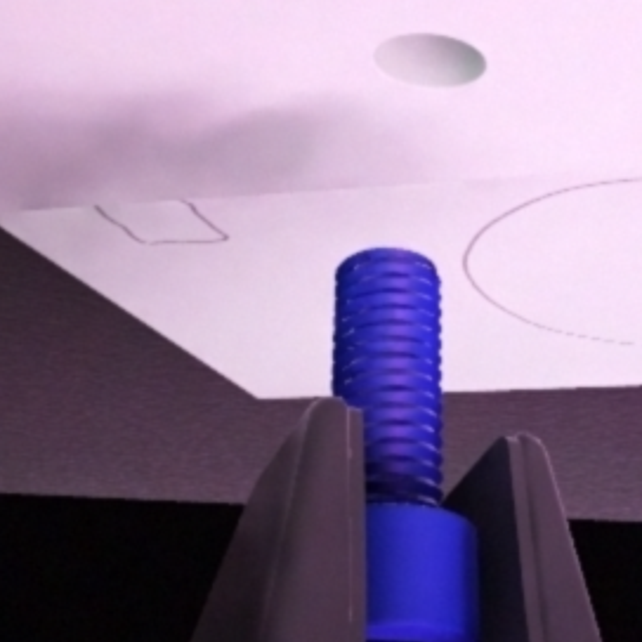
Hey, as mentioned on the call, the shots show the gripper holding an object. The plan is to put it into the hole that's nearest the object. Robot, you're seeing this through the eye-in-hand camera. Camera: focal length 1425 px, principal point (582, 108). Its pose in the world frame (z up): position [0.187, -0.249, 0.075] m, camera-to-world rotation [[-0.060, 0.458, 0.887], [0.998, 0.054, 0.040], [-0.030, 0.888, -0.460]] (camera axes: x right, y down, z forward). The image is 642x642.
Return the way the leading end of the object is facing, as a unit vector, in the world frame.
[0.15, -0.09, -0.98]

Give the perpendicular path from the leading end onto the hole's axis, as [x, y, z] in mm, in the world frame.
[-2.0, 1.8, 0.0]

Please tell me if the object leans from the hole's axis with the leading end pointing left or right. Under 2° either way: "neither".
left

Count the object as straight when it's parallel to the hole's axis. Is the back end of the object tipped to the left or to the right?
right

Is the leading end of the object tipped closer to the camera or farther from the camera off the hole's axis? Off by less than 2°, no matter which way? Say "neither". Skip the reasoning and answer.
farther

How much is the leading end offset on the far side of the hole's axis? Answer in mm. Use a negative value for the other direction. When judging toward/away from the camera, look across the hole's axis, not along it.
2.2

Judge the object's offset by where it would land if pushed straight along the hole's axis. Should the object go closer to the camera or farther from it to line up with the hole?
Closer

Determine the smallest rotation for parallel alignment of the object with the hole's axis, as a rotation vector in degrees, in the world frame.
[5, 9, 0]
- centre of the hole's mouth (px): (429, 63)
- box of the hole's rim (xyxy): [375, 35, 484, 89]
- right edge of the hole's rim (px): (485, 68)
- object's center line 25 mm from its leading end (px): (383, 610)
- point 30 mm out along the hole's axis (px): (395, 437)
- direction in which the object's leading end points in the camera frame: [-0.07, -0.81, 0.59]
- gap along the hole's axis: 17.2 mm
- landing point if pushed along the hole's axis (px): (408, 74)
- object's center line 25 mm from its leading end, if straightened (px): (353, 623)
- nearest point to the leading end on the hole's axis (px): (411, 265)
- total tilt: 10.2°
